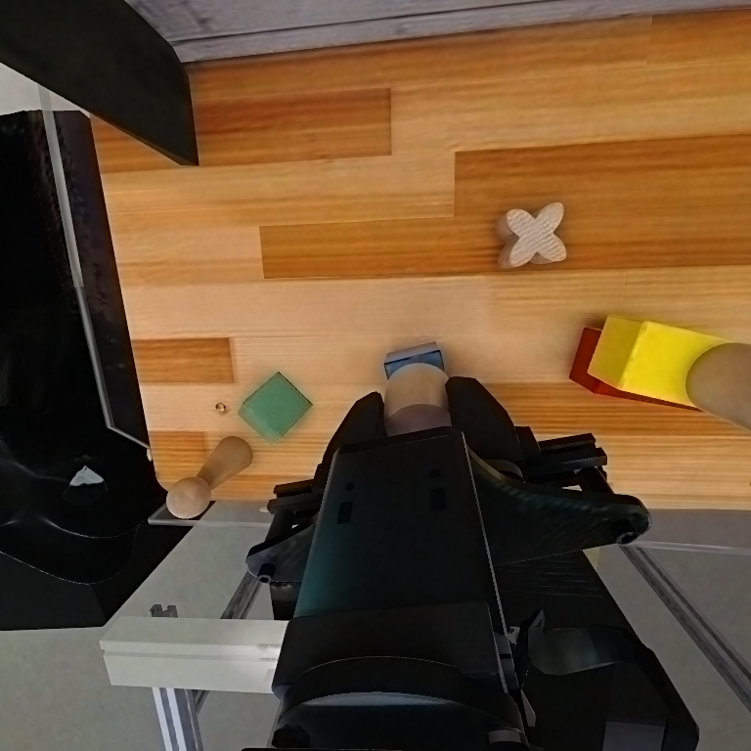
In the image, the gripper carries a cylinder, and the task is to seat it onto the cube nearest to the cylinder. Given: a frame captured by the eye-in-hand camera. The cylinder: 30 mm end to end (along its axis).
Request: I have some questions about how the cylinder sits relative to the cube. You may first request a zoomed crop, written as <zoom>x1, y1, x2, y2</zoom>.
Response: <zoom>330, 300, 480, 450</zoom>
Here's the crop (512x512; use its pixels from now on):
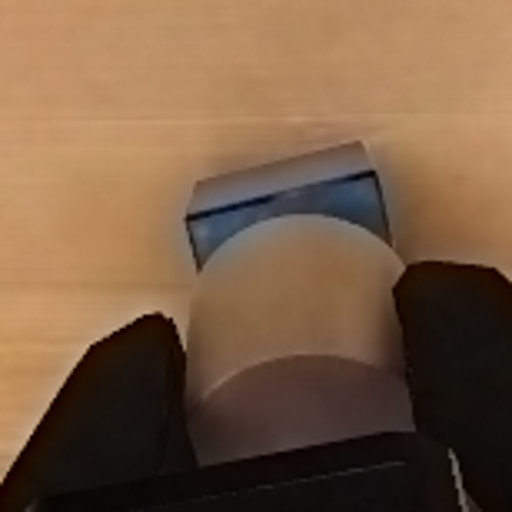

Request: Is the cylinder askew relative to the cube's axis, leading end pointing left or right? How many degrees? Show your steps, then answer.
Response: Leading end at (302, 312)
20 mm back along its center line: (308, 406)
If it were straight, that would be at (305, 363)
The difference has a component of 4.0 px right
At about 8.81 px/mm, that's 4.0 / 8.81 = 0.5 mm
Its tail end leans asin(0.5 / 20) = 1° that way, so its leading end points left
Answer: 1 deg left

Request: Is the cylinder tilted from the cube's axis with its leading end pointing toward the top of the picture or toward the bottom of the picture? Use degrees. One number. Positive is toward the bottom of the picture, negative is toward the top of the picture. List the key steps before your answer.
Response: Leading end at (302, 312)
20 mm back along its center line: (308, 406)
If it were straight, that would be at (305, 363)
The difference has a component of 45.1 px toward the bottom of the picture
At about 8.33 px/mm, that's 45.1 / 8.33 = 5.4 mm
Its tail end leans asin(5.4 / 20) = 16° that way, so its leading end points toward the top of the picture
Answer: -16

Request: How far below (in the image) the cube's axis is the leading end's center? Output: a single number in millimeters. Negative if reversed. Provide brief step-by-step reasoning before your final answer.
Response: Leading end at (302, 312), cube at (302, 291)
Gap along the axis ≈ 23.4 mm
Pushed straight on, it lands at (299, 267)
Its miss has a component of 23.7 px toward the top of the picture
Scale that way ≈ 6.59 px/mm
Offset = 23.7 / 6.59 = 3.6 mm
Answer: -3.6

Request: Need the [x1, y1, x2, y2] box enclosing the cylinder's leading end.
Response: [190, 212, 416, 404]

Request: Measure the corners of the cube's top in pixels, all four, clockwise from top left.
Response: (179, 215), (377, 167), (423, 365), (231, 407)

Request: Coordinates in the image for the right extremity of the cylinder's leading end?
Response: (416, 314)

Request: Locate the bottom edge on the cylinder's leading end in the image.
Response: (298, 404)

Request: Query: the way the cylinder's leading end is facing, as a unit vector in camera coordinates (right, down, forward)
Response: [0.07, -0.49, 0.87]

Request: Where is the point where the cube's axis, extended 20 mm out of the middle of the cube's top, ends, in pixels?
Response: (304, 331)

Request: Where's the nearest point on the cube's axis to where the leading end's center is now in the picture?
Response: (305, 339)
